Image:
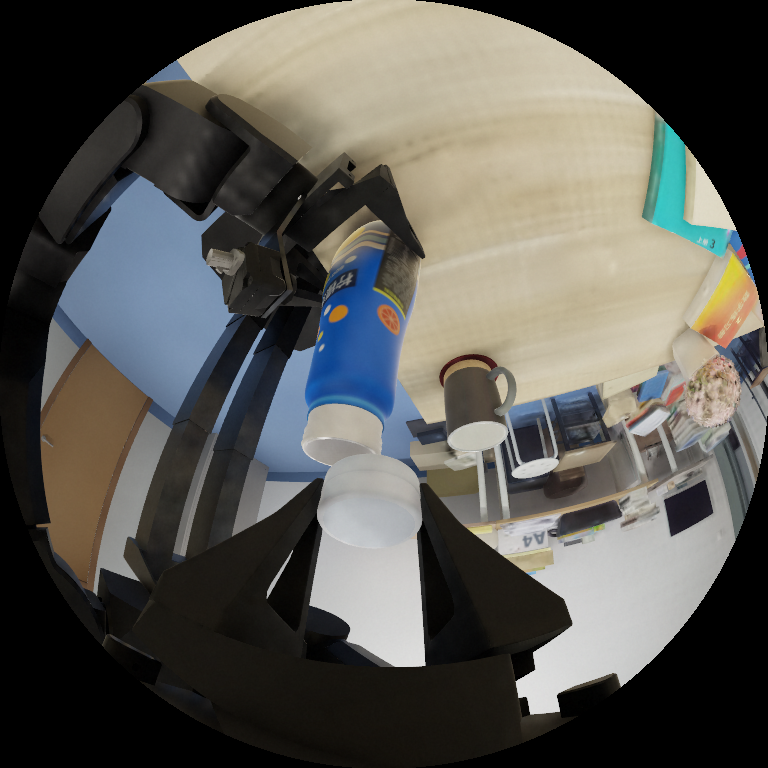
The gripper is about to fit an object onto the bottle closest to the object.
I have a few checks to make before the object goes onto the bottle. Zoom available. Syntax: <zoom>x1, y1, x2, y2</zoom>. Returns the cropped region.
<zoom>240, 350, 450, 560</zoom>
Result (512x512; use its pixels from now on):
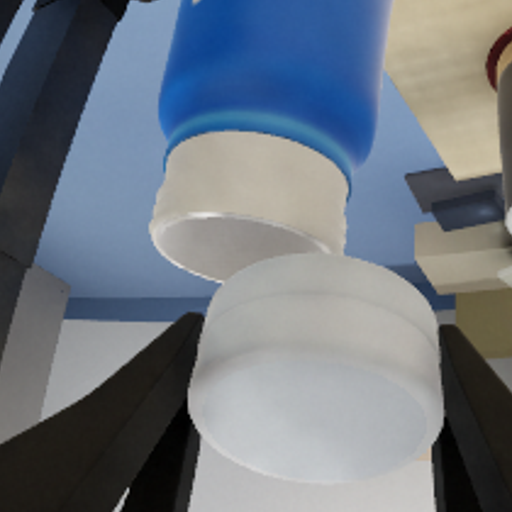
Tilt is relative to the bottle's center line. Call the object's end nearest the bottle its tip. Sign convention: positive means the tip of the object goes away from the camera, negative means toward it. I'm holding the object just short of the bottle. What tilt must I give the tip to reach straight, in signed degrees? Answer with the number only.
-25
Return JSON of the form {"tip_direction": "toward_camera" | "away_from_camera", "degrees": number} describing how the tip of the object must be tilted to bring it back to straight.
{"tip_direction": "toward_camera", "degrees": 25}
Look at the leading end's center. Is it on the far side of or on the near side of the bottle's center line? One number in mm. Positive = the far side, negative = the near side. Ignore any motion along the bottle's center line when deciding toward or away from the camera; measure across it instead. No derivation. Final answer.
5.0
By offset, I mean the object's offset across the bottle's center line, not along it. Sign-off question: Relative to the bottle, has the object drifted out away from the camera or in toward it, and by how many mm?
Out away from the camera, 5.0 mm
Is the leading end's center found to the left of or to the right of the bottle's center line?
Right
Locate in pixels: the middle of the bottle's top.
(244, 255)
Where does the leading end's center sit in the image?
(321, 336)
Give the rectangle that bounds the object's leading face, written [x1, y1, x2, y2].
[207, 250, 437, 402]
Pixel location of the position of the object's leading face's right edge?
(434, 347)
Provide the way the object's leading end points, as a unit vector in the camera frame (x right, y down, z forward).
[0.02, -0.44, 0.90]
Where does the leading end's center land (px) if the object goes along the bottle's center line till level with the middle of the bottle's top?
(326, 276)
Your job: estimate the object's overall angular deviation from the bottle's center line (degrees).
25°
